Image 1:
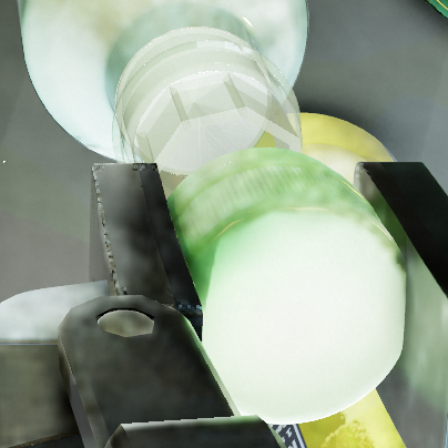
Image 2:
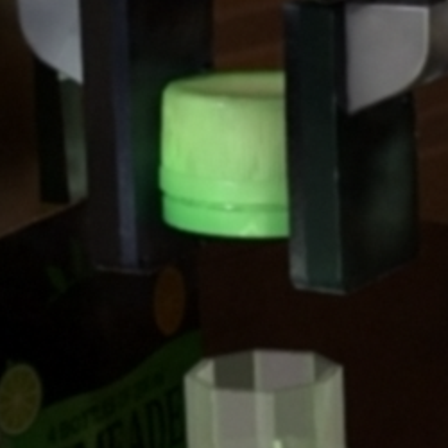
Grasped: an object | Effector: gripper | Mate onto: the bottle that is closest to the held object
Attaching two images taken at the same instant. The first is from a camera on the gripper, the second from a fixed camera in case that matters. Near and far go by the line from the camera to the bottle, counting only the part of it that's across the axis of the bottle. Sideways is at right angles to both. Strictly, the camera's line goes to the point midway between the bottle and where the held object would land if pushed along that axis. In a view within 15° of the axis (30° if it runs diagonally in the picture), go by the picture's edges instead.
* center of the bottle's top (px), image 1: (228, 184)
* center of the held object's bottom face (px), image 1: (259, 253)
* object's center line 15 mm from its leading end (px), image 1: (287, 305)
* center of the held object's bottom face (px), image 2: (258, 218)
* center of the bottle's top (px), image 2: (263, 370)
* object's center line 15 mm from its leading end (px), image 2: (259, 105)
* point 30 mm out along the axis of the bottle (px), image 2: (254, 150)
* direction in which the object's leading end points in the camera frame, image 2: [0.01, 0.97, 0.25]
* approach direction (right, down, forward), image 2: [0.06, 0.95, 0.29]
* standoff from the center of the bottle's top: 21 mm
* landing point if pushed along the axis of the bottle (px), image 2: (264, 370)
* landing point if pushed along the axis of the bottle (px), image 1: (229, 182)
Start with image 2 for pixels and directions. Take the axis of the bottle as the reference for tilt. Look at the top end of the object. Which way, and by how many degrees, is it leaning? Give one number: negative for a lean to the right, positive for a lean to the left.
-3°
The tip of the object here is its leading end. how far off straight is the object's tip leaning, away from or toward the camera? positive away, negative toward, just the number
-3°
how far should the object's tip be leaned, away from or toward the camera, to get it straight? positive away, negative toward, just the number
+3°
